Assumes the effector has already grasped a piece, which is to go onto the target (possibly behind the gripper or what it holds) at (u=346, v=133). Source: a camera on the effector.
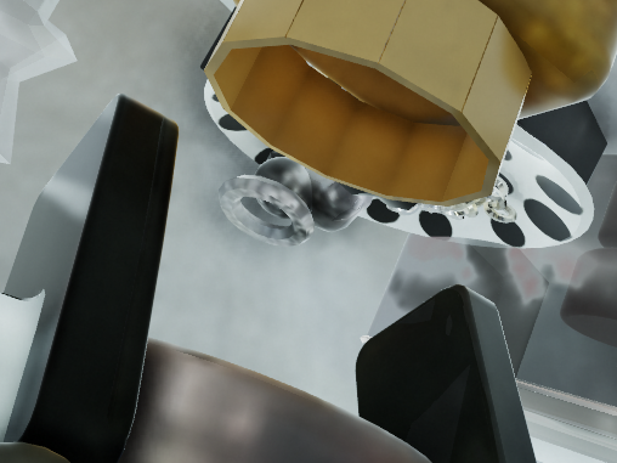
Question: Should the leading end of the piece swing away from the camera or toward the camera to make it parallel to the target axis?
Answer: toward
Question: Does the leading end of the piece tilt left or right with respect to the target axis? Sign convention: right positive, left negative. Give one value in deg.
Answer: -4
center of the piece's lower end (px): [253, 405]
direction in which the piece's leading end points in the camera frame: [0.32, -0.84, 0.44]
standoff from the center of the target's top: 34.2 mm
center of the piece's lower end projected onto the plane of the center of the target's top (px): [365, 141]
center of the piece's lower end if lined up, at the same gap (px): [231, 395]
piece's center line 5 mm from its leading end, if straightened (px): [234, 450]
